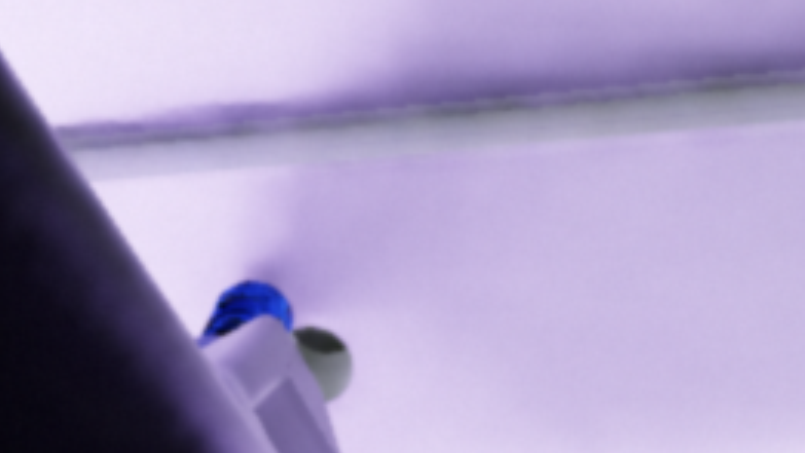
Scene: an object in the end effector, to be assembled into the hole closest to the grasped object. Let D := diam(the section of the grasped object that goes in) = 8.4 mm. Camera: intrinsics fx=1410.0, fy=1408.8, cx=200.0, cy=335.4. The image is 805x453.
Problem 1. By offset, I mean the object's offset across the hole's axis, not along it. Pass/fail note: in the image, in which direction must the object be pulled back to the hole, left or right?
Right

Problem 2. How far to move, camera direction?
5.0 mm away from the camera.
